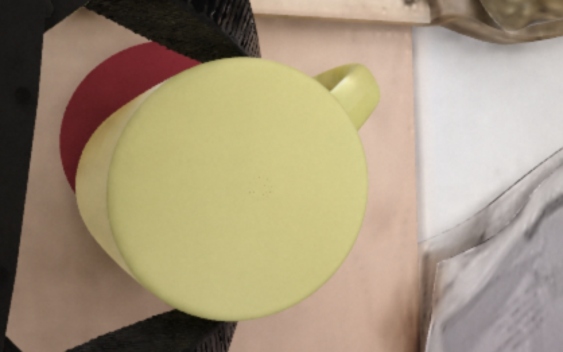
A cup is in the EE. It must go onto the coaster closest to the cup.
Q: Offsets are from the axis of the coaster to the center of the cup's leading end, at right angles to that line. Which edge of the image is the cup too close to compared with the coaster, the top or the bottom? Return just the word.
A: bottom

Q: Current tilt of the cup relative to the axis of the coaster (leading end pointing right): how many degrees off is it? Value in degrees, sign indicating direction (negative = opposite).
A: -2

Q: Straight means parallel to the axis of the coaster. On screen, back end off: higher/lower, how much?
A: Higher, 6°
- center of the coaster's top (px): (182, 142)
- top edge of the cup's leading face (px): (174, 93)
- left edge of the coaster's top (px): (58, 149)
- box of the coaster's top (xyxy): [60, 39, 280, 242]
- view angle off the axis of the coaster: 12°
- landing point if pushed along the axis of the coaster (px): (177, 178)
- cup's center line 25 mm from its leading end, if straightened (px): (193, 190)
